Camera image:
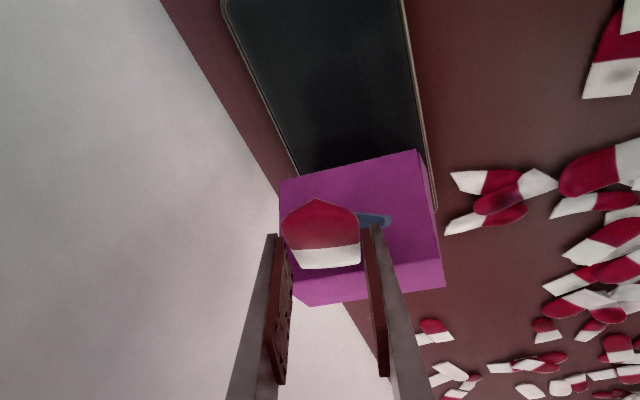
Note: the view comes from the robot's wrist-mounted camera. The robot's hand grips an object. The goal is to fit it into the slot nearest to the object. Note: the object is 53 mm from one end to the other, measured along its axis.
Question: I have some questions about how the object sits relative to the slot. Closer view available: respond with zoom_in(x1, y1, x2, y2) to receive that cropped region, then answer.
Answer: zoom_in(210, 140, 410, 340)
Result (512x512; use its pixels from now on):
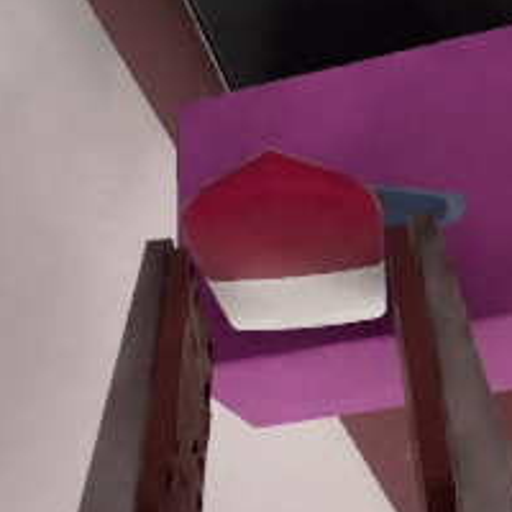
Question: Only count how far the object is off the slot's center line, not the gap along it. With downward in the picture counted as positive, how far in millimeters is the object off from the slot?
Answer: +18.4 mm
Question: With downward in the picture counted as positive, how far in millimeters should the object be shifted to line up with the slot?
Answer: -18.4 mm
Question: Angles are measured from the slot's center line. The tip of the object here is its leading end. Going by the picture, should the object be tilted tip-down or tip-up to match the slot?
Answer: tip-down
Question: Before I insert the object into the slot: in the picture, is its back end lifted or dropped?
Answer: Dropped
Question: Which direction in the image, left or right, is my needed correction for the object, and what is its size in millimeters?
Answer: Right, 7.8 mm
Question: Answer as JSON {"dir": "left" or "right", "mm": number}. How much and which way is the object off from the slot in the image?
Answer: {"dir": "left", "mm": 7.8}
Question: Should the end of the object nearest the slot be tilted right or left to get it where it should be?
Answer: right
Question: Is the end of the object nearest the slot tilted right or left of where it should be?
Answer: left
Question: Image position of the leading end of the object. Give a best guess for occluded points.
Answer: (308, 312)
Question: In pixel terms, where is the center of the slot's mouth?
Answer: (361, 214)
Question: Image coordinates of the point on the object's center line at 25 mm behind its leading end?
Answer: (292, 256)
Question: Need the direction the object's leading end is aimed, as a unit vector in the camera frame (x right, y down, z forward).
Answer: [0.11, 0.44, 0.89]
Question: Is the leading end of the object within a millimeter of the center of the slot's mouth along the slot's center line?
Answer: No
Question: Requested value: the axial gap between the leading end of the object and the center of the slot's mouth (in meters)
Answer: 0.0057
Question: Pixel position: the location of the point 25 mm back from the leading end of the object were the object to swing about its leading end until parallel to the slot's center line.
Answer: (253, 251)
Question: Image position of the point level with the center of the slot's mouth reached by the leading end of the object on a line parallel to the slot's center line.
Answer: (318, 324)
